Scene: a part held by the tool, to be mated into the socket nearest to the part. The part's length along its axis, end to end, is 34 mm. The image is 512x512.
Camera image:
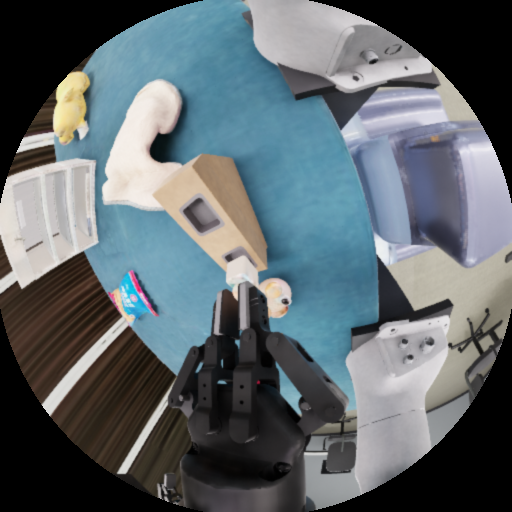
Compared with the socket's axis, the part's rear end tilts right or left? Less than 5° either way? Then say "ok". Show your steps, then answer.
Leading end at (242, 267)
10 mm back along its center line: (241, 276)
If it were straight, that would be at (241, 276)
The difference has a component of 0.1 px right
At about 1.15 px/mm, that's 0.1 / 1.15 = 0.1 mm
Its rear end leans asin(0.1 / 10) = 1° that way, so its leading end points left
So: ok
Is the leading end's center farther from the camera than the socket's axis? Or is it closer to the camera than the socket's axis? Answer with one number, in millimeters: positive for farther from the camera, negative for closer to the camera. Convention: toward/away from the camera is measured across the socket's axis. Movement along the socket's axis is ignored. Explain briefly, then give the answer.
Leading end at (242, 267), socket at (238, 261)
Gap along the axis ≈ 21.9 mm
Pushed straight in, it lands at (243, 249)
Its miss has a component of 12.0 px closer to the camera
Scale that way ≈ 0.64 px/mm
Offset = 12.0 / 0.64 = 18.8 mm
So: -18.8
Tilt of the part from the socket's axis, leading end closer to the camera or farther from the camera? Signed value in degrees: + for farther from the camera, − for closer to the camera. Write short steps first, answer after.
If it were straight, the part would be seen about 53° from end-on
It's seen about 52° from end-on
Its rear end leans 53 - 52 = 1° closer to the camera, so its leading end points farther from the camera
So: 1
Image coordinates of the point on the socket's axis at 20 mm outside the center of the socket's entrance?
(237, 276)
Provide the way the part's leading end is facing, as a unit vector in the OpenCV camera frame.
[-0.02, -0.75, 0.67]
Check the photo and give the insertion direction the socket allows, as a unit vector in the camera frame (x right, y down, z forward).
[-0.01, -0.76, 0.65]
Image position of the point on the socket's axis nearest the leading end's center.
(237, 278)
